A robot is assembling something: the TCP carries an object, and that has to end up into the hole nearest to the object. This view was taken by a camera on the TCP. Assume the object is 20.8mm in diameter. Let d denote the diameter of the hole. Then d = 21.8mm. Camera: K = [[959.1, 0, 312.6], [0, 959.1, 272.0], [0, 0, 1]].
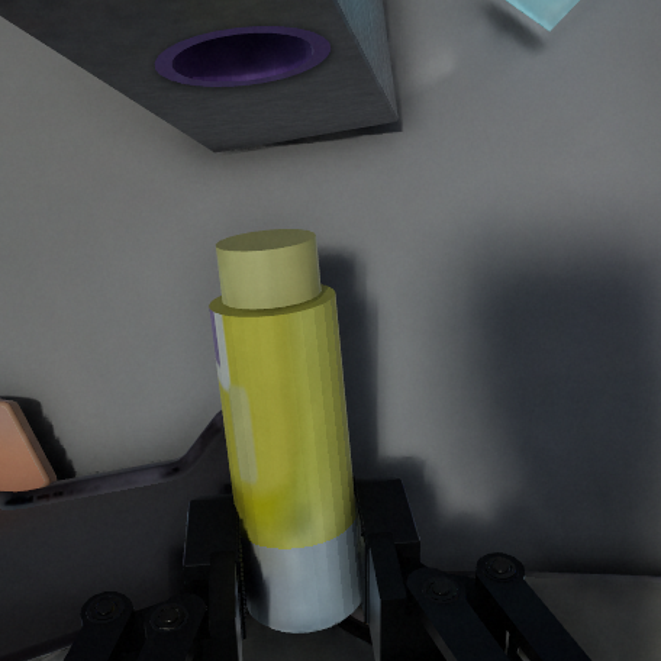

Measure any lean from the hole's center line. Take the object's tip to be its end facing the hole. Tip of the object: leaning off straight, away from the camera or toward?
Toward
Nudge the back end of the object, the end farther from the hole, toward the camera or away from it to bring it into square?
Toward the camera
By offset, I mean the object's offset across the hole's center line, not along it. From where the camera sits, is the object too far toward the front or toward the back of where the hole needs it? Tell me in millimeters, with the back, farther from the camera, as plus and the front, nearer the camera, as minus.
+10.8 mm
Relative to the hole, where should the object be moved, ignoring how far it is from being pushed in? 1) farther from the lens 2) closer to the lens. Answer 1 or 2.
2
